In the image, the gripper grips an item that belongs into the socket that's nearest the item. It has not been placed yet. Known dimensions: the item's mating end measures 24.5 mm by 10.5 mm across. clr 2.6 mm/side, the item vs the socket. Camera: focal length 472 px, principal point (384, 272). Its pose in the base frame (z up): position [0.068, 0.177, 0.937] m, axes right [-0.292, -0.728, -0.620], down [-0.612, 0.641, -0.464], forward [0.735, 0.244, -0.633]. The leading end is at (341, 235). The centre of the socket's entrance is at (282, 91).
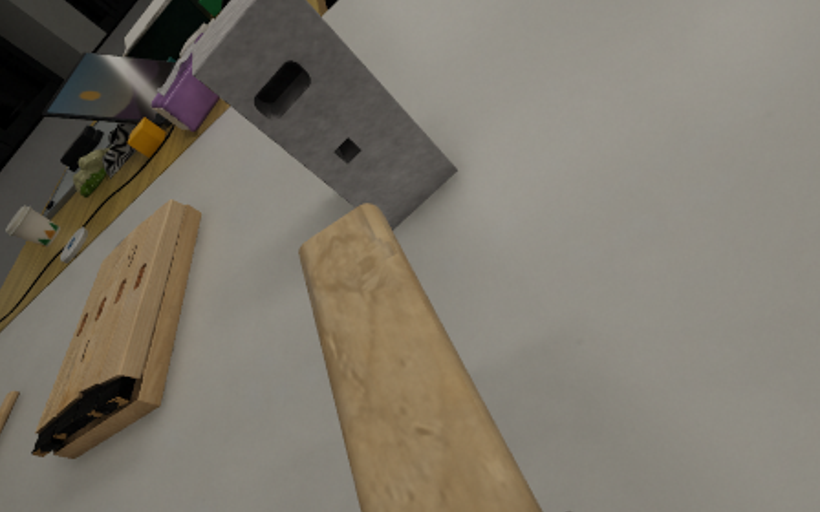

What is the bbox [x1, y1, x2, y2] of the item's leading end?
[298, 201, 384, 267]

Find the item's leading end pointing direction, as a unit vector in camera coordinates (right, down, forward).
[-0.27, -0.60, 0.75]

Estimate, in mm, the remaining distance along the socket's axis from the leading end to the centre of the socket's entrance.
134.2 mm

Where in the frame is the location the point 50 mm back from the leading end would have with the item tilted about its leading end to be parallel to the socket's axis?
(402, 385)

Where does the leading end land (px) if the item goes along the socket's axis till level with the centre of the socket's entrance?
(277, 77)

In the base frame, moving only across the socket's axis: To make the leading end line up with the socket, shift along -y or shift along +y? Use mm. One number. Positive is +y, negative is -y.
3.1

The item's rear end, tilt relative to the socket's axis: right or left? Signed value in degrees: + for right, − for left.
-1

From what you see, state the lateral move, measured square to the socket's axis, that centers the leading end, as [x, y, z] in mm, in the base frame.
[0.0, 3.1, -5.9]

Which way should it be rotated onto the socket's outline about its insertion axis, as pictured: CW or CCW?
CCW

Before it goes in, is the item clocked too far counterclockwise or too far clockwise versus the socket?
clockwise

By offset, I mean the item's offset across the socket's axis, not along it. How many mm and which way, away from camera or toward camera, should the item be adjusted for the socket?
6.7 mm away from the camera.

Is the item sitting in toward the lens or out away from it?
in
